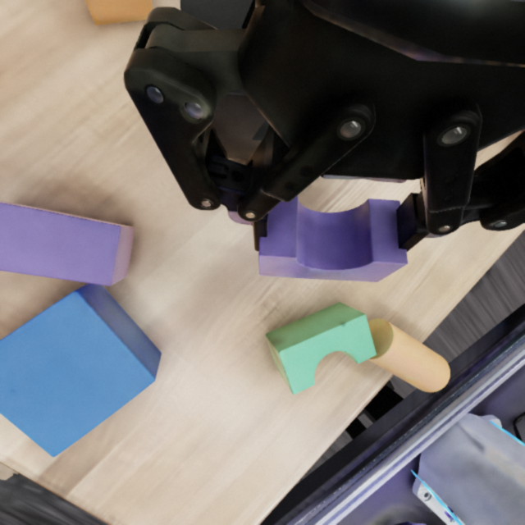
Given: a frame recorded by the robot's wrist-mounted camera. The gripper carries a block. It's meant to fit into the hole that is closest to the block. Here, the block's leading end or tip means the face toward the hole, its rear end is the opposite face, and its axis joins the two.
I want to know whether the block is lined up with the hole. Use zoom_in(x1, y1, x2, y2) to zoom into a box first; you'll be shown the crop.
zoom_in(200, 20, 480, 300)
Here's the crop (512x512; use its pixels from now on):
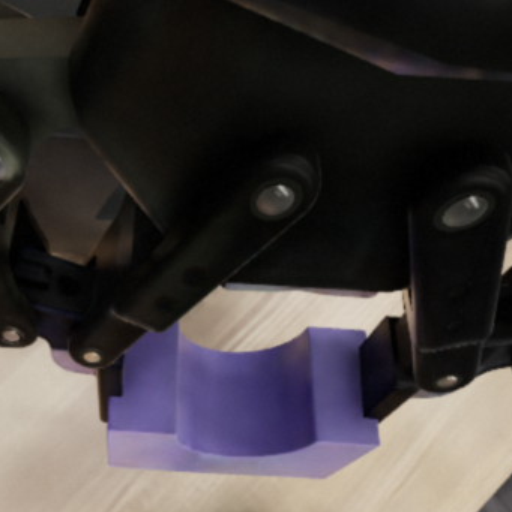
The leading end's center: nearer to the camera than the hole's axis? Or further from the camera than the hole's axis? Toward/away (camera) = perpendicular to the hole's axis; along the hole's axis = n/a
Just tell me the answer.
further
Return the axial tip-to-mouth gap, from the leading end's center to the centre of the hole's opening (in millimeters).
46.2
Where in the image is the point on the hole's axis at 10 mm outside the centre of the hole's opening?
(226, 237)
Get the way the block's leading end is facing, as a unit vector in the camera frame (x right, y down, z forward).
[0.07, -0.95, 0.31]
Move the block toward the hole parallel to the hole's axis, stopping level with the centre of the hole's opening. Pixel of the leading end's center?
(225, 208)
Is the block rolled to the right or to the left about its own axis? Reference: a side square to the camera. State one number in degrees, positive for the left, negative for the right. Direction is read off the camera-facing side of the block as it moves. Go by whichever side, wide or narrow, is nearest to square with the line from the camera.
-12
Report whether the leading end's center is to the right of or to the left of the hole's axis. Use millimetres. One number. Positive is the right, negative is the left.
-0.3
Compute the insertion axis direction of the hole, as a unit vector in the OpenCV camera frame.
[-0.03, -0.99, -0.13]
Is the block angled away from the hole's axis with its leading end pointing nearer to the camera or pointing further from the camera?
further
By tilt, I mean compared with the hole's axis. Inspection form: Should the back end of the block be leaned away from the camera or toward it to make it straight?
The back end should be leaned 26° away from the camera.
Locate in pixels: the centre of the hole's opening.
(226, 204)
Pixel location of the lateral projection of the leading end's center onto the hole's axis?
(226, 352)
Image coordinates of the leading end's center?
(225, 353)
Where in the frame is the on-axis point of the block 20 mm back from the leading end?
(225, 408)
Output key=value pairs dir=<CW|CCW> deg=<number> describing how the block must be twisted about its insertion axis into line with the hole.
dir=CW deg=15
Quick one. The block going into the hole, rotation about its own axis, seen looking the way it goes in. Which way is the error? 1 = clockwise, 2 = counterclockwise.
2
